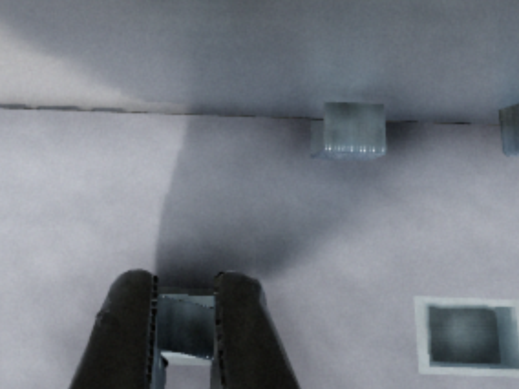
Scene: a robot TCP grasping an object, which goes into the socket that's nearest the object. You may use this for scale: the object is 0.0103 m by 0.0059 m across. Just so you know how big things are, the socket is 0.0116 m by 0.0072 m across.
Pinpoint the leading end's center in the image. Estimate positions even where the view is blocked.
(182, 326)

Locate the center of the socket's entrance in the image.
(168, 325)

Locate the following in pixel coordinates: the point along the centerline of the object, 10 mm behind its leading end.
(183, 329)

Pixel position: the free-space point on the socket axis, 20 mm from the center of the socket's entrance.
(166, 333)

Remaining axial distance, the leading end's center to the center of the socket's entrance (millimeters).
Can't tell exactly from nearly end-on: probably 0 to 3 mm. A look from the side would help.

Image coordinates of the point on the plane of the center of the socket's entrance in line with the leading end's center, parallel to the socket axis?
(182, 326)

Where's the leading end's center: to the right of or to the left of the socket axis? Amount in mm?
Right, 1.8 mm

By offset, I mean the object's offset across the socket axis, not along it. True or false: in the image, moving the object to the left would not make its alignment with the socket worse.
True

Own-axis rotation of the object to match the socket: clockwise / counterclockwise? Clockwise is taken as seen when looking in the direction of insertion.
Counterclockwise

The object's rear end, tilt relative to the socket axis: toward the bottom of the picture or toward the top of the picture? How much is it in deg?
Up, 0.3°

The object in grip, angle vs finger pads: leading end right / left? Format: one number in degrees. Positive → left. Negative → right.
-0.1

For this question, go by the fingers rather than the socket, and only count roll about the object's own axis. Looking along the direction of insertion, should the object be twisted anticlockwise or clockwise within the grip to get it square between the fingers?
anticlockwise

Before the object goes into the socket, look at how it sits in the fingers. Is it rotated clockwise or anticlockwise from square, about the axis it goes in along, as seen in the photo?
It's rotated clockwise from square.
